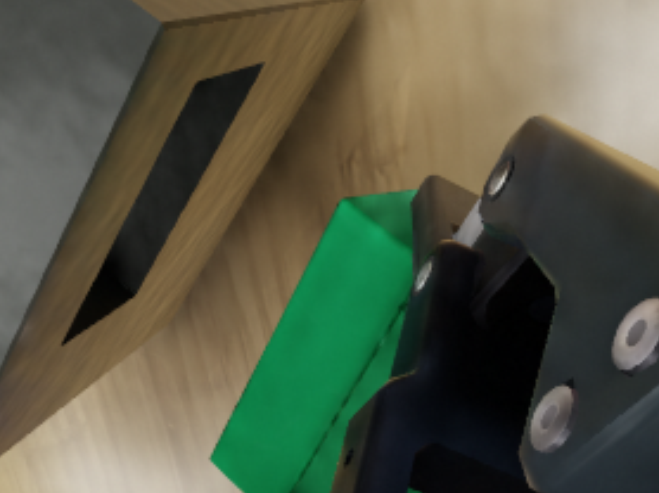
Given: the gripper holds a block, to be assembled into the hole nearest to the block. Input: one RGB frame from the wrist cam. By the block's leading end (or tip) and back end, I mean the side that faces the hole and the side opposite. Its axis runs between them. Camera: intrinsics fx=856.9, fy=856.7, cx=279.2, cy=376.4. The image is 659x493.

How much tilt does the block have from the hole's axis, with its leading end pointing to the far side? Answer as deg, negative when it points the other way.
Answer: 19.5
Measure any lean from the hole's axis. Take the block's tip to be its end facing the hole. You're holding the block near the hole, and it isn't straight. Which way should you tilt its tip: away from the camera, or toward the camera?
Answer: toward
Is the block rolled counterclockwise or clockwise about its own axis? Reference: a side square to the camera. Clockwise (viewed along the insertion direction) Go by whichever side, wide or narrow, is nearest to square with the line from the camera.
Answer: counterclockwise
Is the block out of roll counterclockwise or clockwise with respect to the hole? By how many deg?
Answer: counterclockwise, 0.9 degrees
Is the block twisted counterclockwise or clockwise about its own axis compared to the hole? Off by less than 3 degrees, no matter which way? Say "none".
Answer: none
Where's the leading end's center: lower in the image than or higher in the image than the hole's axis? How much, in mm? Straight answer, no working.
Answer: 0 mm
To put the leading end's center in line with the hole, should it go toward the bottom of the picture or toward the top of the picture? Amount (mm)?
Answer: 0 mm
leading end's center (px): (314, 327)
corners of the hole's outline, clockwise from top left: (196, 81), (266, 61), (135, 296), (59, 348)
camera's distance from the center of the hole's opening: 17.8 cm
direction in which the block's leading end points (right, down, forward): [-0.69, -0.62, 0.36]
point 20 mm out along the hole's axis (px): (238, 267)
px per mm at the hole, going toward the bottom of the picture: 5.0
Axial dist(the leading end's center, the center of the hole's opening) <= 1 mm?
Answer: no
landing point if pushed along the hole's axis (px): (158, 208)
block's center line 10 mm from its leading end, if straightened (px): (354, 358)
